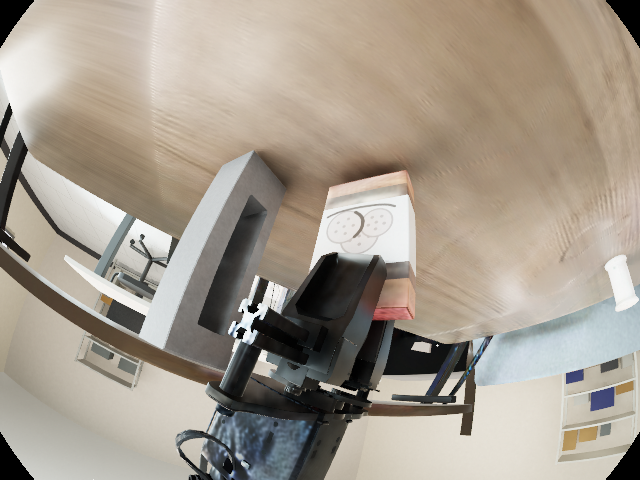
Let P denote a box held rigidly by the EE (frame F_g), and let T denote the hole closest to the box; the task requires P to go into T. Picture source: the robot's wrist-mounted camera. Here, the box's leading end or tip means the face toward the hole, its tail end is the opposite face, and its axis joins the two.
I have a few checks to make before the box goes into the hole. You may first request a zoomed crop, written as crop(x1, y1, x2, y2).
crop(190, 100, 570, 480)
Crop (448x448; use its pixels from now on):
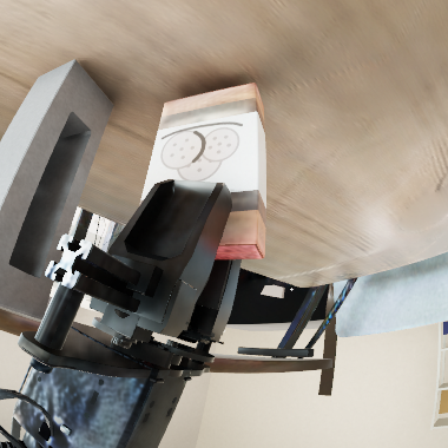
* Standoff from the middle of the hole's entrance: 34 mm
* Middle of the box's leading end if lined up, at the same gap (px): (116, 180)
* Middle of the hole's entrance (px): (54, 188)
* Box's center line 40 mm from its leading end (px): (246, 160)
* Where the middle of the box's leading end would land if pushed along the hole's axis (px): (99, 179)
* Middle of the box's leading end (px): (157, 171)
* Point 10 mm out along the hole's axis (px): (70, 186)
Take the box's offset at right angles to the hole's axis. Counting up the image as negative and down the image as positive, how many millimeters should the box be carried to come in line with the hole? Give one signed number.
+1 mm
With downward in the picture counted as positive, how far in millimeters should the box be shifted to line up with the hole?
+1 mm
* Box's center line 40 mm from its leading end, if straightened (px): (246, 159)
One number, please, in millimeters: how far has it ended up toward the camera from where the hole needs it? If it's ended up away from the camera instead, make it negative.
-30 mm
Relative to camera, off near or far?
Far
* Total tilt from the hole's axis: 1°
